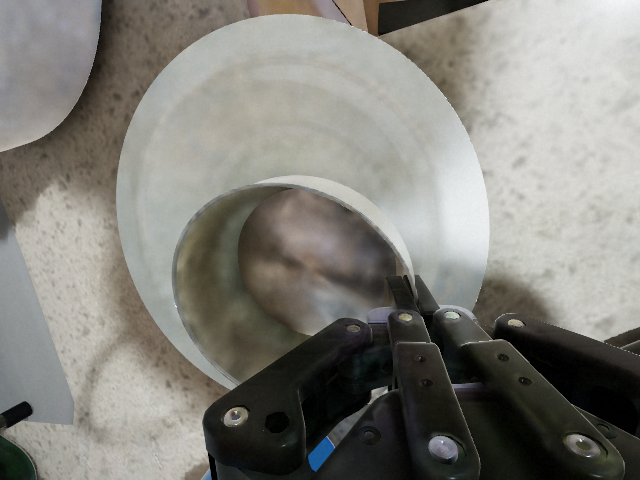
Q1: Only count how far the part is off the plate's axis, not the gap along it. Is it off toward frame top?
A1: No

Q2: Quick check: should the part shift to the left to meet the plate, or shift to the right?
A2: It should shift to the left.

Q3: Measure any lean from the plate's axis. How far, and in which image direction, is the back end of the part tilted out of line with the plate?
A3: 3.1° to the right

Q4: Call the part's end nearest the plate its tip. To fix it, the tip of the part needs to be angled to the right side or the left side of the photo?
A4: It needs to be angled to the right side.

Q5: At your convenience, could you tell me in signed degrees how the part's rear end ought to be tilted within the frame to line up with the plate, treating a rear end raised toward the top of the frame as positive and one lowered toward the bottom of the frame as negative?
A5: +8.9°
